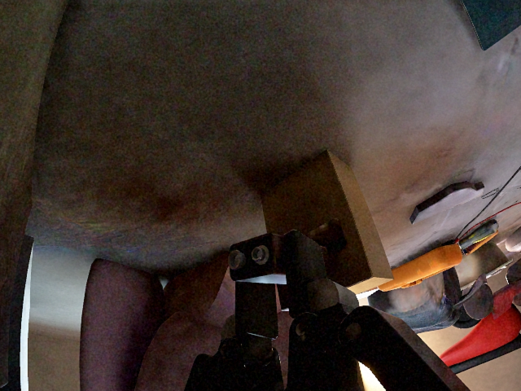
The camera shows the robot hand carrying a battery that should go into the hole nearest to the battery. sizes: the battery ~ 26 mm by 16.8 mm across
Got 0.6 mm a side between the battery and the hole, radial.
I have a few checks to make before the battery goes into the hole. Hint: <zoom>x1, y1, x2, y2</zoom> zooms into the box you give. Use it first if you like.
<zoom>190, 180, 380, 370</zoom>
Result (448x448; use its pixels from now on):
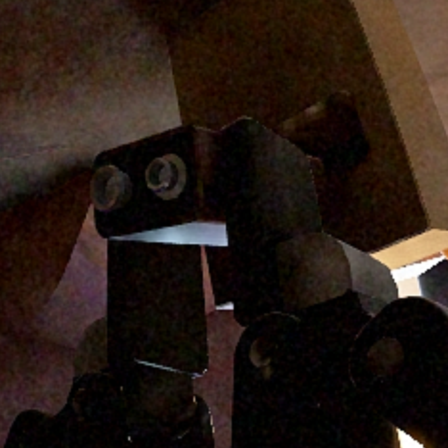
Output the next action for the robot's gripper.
Swing the battery's rear end 3.9° farther from the camera, pivoting on its leading end. Twist it 9.4° counterclockwise, as seen from its rear end. Move the battery 14.4 mm up in the image and 3.4 mm closer to the camera. Then guide it straight in.
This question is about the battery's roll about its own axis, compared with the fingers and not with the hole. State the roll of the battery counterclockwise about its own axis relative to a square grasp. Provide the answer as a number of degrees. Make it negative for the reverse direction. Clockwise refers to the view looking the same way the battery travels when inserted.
-12.2
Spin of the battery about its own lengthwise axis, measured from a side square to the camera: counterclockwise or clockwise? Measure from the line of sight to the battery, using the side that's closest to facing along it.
counterclockwise
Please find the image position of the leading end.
(279,203)
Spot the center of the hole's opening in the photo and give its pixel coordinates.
(311,146)
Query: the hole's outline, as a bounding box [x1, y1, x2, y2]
[257, 85, 372, 204]
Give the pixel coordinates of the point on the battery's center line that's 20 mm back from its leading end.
(227,196)
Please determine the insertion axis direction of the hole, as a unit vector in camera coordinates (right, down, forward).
[0.71, 0.29, 0.64]
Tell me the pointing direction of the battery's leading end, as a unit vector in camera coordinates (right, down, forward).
[0.67, 0.28, 0.69]
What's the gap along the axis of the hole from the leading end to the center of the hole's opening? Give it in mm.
2.3 mm
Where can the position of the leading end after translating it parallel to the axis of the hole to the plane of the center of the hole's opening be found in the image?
(285,204)
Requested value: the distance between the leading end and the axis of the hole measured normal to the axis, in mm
14.7
